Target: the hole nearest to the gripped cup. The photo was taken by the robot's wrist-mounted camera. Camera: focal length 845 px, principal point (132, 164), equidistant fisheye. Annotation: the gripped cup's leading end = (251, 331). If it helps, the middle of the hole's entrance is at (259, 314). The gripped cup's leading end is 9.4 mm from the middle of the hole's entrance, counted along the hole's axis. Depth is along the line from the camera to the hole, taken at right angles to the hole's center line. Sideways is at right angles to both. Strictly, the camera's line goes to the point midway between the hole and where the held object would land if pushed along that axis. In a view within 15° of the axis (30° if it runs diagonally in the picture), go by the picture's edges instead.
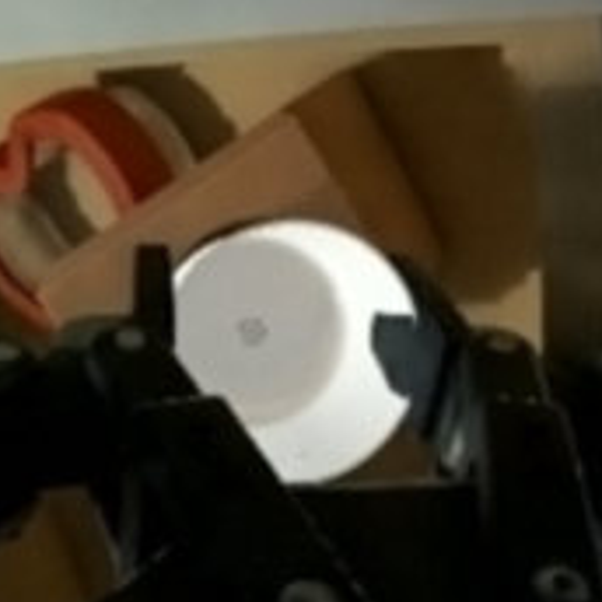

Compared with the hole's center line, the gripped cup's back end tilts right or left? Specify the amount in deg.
right, 6°
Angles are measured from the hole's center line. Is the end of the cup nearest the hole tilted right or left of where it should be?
left
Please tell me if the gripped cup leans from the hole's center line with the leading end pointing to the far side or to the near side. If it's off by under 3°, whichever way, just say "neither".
far side
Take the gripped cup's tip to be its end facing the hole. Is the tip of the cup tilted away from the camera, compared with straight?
Yes
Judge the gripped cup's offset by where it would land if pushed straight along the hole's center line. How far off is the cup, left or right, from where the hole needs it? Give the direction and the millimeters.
3.6 mm left
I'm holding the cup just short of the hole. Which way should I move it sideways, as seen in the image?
Right.
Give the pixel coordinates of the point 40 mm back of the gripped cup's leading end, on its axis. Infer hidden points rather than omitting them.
(284, 350)
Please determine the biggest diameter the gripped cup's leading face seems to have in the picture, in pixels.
190 px
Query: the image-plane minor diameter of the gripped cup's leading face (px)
185 px
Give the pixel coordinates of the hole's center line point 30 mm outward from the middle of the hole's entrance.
(283, 358)
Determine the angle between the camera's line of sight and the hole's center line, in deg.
20°
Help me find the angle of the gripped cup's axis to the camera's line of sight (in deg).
10°
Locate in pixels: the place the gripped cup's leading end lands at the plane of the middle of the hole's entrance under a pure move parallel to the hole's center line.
(245, 318)
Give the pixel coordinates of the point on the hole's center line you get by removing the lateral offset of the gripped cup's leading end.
(266, 326)
